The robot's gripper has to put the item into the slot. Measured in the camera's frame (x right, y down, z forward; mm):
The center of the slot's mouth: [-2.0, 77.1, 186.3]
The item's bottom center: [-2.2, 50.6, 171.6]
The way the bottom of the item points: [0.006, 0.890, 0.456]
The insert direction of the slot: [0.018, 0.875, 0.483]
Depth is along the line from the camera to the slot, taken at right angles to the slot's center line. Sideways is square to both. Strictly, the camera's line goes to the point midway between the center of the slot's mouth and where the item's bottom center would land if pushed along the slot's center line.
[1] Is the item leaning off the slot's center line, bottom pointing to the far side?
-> no
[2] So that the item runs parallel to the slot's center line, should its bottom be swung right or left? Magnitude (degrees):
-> right, 1°
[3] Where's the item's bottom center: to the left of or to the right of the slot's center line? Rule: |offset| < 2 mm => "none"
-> none
